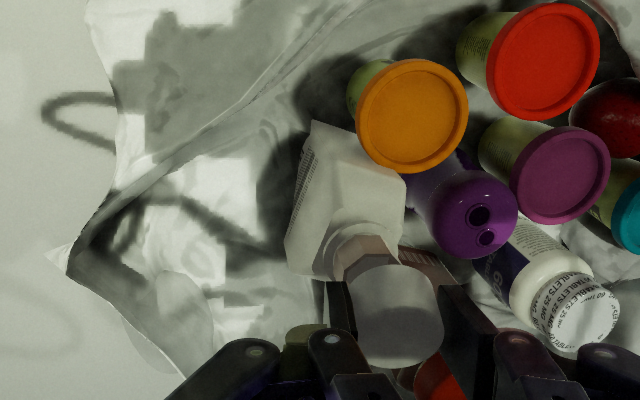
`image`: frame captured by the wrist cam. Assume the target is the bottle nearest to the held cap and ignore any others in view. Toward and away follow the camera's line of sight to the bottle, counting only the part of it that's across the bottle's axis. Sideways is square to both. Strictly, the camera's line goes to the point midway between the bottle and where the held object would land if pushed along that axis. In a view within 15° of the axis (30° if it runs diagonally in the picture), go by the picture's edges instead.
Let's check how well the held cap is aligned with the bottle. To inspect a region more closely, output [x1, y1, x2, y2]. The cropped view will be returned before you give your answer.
[300, 230, 430, 360]
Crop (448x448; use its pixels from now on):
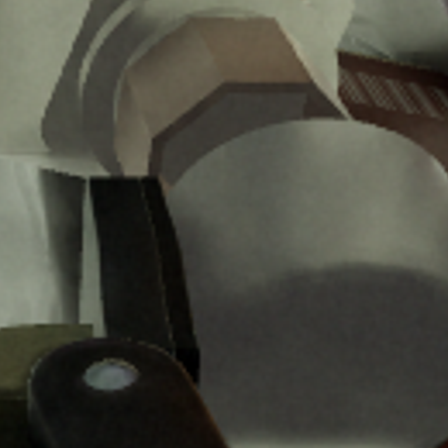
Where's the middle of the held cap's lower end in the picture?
(307, 234)
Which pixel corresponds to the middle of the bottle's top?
(253, 179)
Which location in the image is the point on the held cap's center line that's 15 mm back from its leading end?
(330, 352)
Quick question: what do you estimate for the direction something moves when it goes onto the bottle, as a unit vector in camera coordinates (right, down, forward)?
[-0.17, -0.40, 0.90]
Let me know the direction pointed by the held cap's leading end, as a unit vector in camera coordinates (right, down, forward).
[-0.02, -0.56, 0.83]
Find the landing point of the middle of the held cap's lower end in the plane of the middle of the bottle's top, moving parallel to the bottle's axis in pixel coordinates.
(276, 173)
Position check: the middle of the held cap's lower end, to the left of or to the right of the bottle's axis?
Right
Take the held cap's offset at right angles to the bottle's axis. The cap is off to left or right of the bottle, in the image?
Right
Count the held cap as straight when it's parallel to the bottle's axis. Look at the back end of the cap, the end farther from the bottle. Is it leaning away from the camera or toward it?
Away
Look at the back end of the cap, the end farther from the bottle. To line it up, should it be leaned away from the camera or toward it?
Toward it
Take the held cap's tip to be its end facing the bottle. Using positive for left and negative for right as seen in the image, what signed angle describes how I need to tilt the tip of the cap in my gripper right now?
12°
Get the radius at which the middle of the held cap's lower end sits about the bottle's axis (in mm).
3 mm
